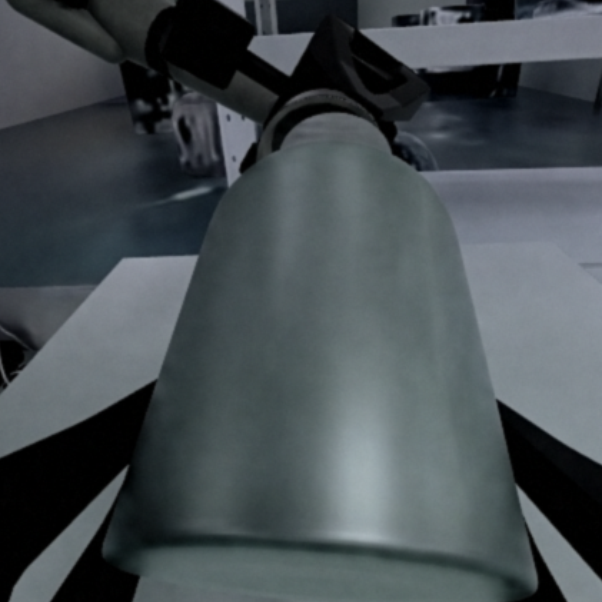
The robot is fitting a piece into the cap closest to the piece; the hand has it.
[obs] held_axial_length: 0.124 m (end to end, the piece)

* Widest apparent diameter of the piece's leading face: 114 px
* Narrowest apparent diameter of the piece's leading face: 96 px
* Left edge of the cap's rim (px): (261, 165)
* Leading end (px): (334, 165)
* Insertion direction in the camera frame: [0.05, -0.46, 0.89]
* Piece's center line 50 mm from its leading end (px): (329, 265)

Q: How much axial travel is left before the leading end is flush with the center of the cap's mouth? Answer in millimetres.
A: Unclear when looking along the axis: roughly 0 to 15 mm. A side view would help.
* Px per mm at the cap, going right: 2.6
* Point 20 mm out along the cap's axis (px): (319, 180)
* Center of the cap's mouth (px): (321, 165)

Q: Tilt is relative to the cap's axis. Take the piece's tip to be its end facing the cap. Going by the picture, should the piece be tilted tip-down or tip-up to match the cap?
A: tip-down

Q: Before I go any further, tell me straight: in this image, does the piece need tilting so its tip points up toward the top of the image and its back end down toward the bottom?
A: No

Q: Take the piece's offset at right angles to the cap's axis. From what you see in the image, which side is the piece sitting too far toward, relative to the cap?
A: The right

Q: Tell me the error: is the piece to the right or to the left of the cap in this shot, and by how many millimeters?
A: To the right, 5 millimeters

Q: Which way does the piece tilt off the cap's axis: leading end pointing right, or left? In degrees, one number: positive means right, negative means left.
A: 1.0

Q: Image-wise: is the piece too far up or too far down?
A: Too far up

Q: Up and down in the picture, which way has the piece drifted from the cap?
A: Up
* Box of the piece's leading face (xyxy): [278, 112, 392, 208]
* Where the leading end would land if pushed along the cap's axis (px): (334, 159)
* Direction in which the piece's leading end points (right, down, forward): [0.06, -0.73, 0.68]
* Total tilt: 20.1°
